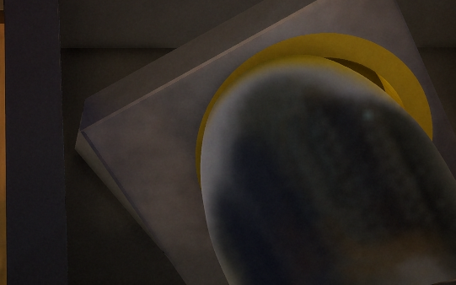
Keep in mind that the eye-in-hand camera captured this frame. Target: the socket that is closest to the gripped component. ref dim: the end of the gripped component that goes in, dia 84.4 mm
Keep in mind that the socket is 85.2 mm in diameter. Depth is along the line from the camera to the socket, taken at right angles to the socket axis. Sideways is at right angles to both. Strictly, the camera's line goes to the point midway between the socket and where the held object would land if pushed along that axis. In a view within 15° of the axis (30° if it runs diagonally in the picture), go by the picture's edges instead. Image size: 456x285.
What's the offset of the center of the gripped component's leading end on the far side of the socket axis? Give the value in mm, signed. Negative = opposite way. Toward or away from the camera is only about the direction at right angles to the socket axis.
-10.7
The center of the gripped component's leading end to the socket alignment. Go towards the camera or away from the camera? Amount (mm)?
Away, 10.7 mm
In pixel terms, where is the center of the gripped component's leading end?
[293, 141]
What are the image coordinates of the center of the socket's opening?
[317, 151]
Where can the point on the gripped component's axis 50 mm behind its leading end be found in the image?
[323, 197]
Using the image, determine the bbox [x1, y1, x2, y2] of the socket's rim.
[220, 57, 409, 236]
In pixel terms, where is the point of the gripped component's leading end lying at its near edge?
[250, 67]
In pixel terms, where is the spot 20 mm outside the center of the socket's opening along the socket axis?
[329, 171]
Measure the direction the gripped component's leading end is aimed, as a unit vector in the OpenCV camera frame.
[-0.17, -0.32, 0.93]
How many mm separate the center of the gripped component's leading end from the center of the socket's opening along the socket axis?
1.9 mm
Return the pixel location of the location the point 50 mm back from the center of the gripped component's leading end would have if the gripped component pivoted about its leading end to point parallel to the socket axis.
[324, 198]
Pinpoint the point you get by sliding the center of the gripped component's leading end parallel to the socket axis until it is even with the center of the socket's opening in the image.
[292, 140]
